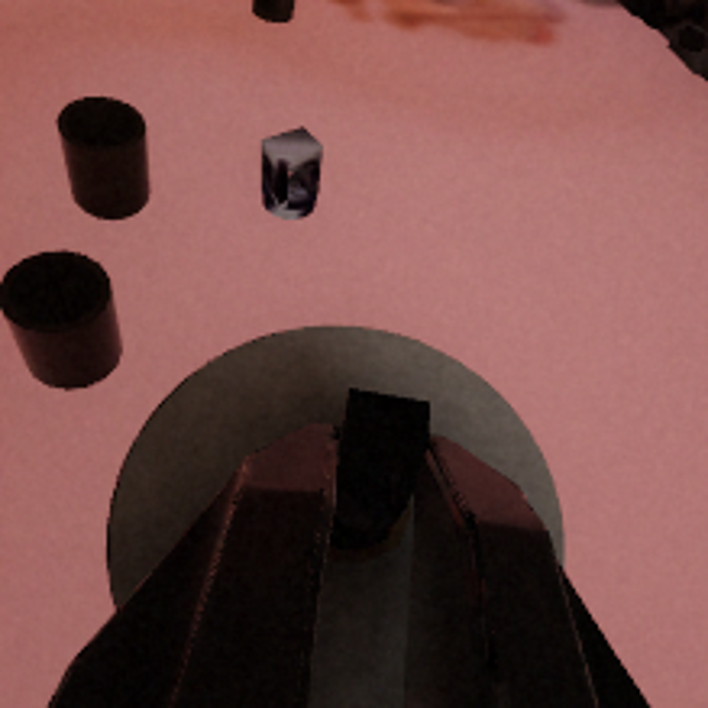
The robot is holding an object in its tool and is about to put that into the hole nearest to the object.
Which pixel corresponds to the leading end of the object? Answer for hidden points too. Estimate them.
(365, 494)

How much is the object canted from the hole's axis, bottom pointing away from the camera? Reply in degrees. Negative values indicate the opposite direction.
-11

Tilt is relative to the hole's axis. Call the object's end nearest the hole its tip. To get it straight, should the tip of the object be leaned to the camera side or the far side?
Lean it 11° to the far side.

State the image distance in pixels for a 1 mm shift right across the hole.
7.3

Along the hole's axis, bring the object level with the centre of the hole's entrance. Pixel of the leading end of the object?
(362, 504)

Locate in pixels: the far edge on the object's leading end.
(375, 460)

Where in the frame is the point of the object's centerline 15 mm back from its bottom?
(386, 422)

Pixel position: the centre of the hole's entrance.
(350, 500)

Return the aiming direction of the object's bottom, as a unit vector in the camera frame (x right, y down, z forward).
[-0.21, 0.74, 0.64]

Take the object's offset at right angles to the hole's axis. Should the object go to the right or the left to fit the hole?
It should go to the left.
